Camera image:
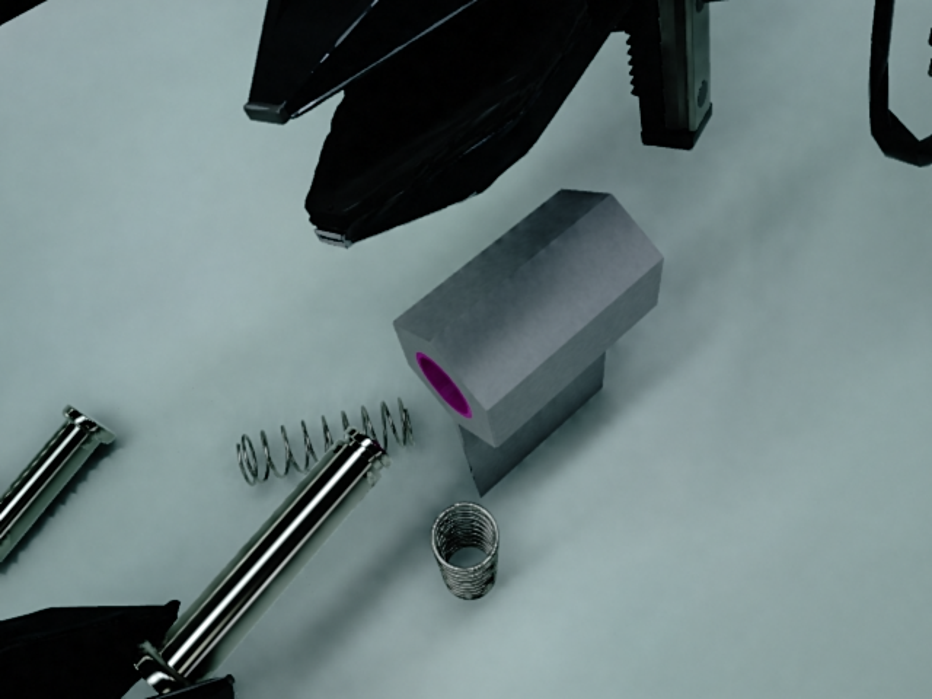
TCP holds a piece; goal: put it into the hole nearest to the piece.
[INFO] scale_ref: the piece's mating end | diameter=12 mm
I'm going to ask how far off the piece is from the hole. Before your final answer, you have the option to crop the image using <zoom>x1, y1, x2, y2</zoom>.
<zoom>140, 290, 530, 680</zoom>
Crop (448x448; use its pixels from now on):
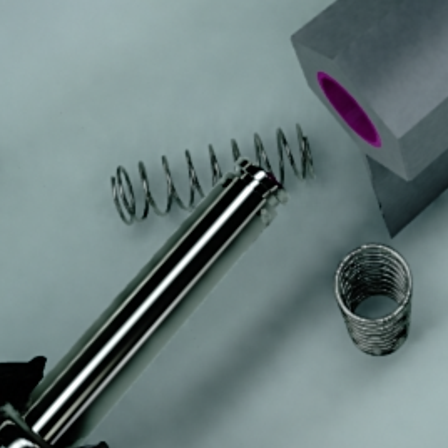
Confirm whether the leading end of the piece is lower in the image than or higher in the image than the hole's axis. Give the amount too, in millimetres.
Higher, 0.3 mm
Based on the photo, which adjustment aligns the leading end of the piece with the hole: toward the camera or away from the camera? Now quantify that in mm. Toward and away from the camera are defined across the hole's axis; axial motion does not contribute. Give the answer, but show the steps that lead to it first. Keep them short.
Leading end at (267, 176), hole at (348, 110)
Gap along the axis ≈ 20.4 mm
Pushed straight in, it lands at (350, 106)
Its miss has a component of 4.0 px toward the camera
Scale that way ≈ 1.16 px/mm
Offset = 4.0 / 1.16 = 3.4 mm
Answer: Away, 3.4 mm
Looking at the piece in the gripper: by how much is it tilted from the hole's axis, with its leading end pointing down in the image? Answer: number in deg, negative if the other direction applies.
-9
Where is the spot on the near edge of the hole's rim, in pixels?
(356, 103)
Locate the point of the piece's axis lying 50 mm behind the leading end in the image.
(65, 407)
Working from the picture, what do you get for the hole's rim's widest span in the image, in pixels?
83 px
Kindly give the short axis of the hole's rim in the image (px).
18 px
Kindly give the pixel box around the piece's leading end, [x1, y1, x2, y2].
[242, 154, 292, 198]
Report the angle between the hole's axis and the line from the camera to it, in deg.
77°
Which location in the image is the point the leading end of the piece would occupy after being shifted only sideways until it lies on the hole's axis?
(266, 178)
